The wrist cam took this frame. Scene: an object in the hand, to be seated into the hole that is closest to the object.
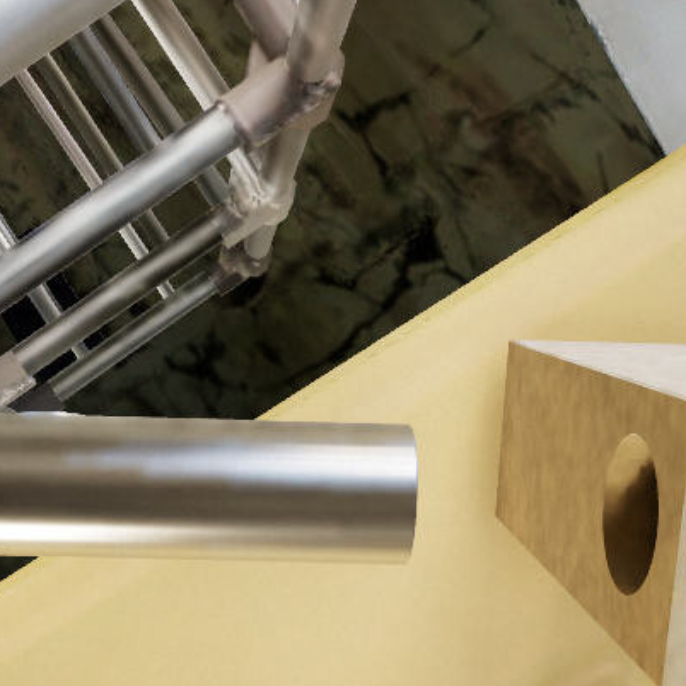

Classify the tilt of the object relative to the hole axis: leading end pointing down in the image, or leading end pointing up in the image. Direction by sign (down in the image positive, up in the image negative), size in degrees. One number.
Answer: 0
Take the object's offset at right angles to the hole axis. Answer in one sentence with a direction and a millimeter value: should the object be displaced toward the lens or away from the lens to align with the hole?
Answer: It should be displaced 2.0 mm toward the lens.
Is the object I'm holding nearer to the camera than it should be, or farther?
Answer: It's farther than it should be.
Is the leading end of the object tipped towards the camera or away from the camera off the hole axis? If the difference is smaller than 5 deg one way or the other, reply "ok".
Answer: ok
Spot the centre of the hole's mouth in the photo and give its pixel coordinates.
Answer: (628, 514)
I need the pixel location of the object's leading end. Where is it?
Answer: (408, 494)
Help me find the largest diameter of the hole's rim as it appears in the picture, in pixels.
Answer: 162
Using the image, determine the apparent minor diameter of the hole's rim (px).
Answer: 55
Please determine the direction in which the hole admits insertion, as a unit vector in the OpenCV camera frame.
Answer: [1.00, 0.02, 0.03]
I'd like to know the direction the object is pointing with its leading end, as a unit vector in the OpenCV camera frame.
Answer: [1.00, 0.02, 0.01]
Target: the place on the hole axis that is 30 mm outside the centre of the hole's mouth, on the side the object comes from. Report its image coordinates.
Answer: (433, 510)
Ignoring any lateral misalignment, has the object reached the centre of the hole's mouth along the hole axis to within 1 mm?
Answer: no
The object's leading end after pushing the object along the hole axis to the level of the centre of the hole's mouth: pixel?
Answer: (624, 499)
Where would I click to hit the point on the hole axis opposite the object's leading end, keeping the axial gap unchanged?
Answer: (410, 509)
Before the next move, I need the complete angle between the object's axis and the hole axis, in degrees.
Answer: 1
